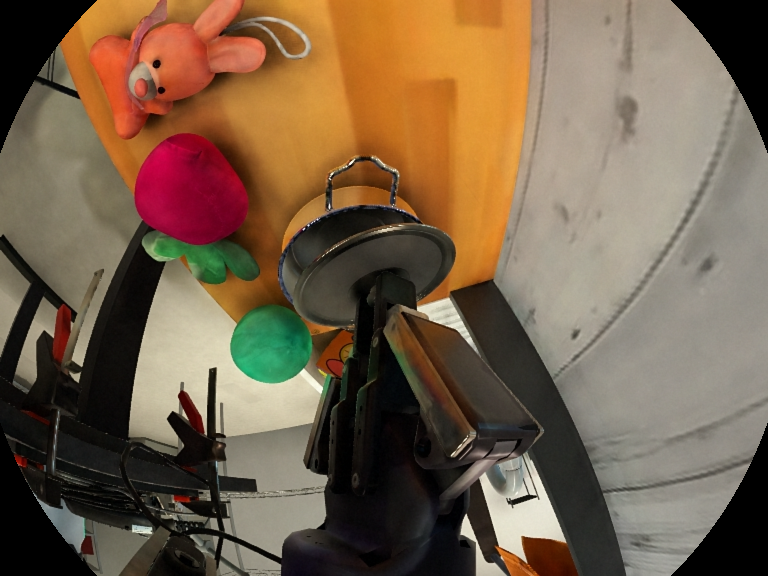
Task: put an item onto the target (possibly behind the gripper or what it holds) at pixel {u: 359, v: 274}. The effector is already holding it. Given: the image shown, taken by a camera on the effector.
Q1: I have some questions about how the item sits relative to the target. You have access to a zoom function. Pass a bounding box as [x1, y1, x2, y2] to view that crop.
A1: [190, 30, 540, 380]
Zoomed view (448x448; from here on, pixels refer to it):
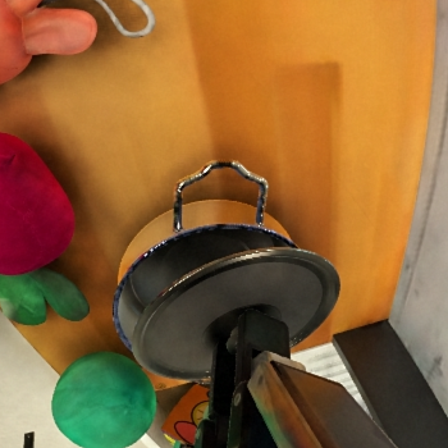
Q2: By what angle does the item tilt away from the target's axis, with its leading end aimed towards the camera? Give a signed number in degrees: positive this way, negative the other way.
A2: 10
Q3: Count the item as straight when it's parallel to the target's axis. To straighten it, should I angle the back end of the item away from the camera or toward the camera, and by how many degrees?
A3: Toward the camera, 10 degrees
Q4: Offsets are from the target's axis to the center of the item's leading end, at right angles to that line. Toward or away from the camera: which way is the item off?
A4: Toward the camera
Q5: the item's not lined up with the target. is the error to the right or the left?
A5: to the right
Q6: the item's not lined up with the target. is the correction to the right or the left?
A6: to the left
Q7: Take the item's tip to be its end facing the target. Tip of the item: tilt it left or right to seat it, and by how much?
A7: Right by 4°
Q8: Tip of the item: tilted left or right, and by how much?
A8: Left by 4°
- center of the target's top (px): (217, 312)
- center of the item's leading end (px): (239, 323)
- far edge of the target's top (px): (234, 366)
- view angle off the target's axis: 48°
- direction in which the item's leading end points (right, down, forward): [-0.33, -0.82, 0.46]
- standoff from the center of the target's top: 11.5 mm
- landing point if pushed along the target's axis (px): (234, 305)
